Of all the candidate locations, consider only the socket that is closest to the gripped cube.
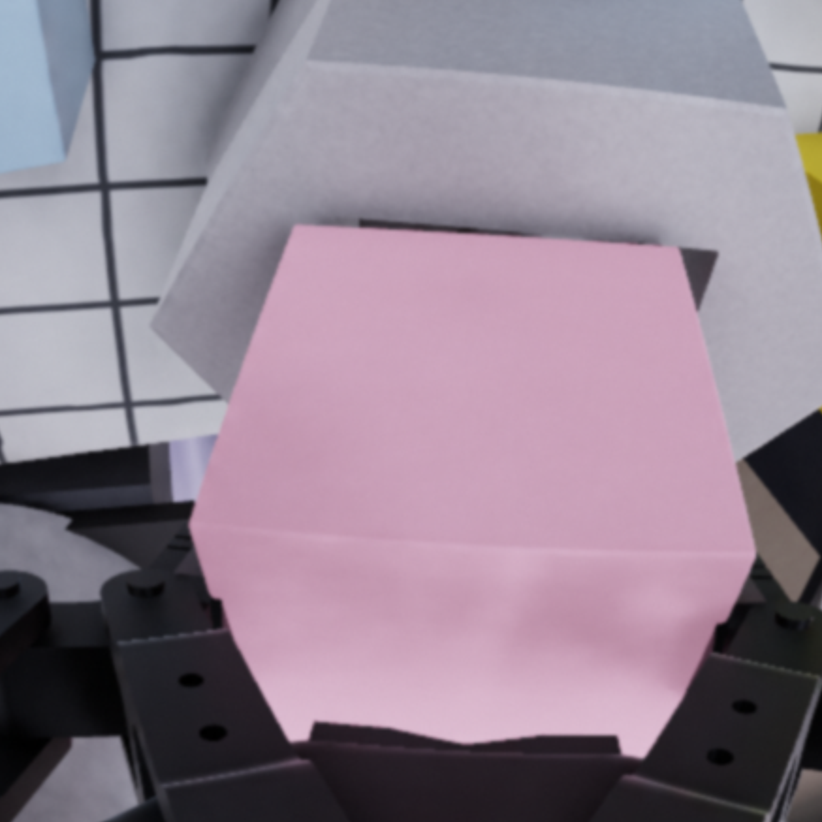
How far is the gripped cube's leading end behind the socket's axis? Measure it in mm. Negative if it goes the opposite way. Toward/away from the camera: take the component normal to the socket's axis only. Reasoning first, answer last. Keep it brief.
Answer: Leading end at (477, 380), socket at (509, 361)
Gap along the axis ≈ 10.0 mm
Pushed straight in, it lands at (479, 343)
Its miss has a component of 16.0 px toward the viewer
Scale that way ≈ 3.09 px/mm
Offset = 16.0 / 3.09 = 5.2 mm
Final answer: -5.2
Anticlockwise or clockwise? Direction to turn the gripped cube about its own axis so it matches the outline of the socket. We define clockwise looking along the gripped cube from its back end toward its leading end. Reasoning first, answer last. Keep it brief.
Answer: Across its leading end, its midline runs from (306, 370) to (648, 389)
Matched to the socket, that would run from (306, 366) to (647, 393)
So it's rolled about 2° anticlockwise
Final answer: Clockwise
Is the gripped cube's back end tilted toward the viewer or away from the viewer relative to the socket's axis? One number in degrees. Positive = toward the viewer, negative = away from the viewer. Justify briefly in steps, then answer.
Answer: If it were straight, the gripped cube would be seen about 51° from end-on
It's seen about 42° from end-on
Its back end leans 51 - 42 = 9° toward the viewer, so its leading end points away from the viewer
Final answer: 9
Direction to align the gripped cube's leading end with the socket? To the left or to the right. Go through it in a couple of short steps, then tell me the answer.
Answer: Leading end at (477, 380), socket at (509, 361)
Gap along the axis ≈ 10.0 mm
Pushed straight in, it lands at (479, 343)
Its miss has a component of 30.8 px to the left
Scale that way ≈ 4.73 px/mm
Offset = 30.8 / 4.73 = 6.5 mm
Final answer: Right
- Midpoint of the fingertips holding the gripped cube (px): (470, 557)
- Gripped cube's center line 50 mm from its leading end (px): (468, 584)
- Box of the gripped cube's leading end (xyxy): [293, 222, 679, 501]
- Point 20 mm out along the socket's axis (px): (507, 437)
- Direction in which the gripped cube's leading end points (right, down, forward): [0.02, -0.60, 0.80]
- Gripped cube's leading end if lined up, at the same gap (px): (508, 397)
